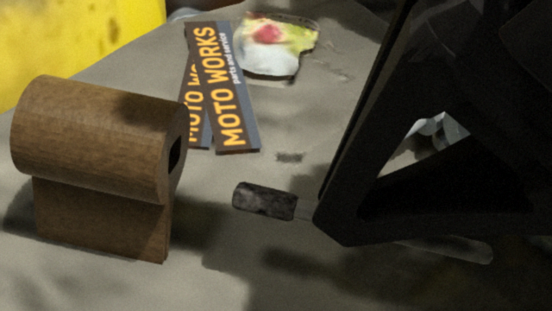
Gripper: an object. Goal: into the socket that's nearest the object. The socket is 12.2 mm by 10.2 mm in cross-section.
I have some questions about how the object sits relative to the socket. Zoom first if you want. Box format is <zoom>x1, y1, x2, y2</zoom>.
<zoom>90, 30, 350, 290</zoom>
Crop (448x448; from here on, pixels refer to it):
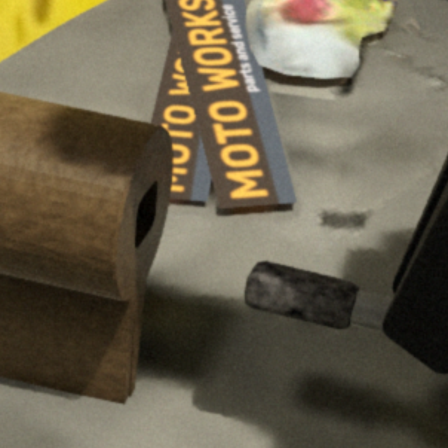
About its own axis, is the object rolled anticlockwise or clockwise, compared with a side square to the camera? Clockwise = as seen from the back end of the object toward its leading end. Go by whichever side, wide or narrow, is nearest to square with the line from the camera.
Anticlockwise
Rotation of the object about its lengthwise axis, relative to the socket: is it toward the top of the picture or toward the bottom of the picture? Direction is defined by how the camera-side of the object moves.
Up
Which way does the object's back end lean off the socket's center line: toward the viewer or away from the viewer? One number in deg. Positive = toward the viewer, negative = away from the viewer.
0
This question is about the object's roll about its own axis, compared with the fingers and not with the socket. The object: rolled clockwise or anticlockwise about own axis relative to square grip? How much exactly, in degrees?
Clockwise, 19 deg
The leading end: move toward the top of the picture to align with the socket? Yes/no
Yes
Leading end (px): (248, 281)
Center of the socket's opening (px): (146, 214)
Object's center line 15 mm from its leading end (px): (329, 301)
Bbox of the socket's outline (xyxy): [134, 181, 157, 247]
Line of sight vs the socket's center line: 76 deg
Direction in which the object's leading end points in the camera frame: [-0.97, -0.22, 0.09]
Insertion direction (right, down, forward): [-0.97, -0.21, 0.09]
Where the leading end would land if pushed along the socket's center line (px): (133, 256)
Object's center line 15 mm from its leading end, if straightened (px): (329, 299)
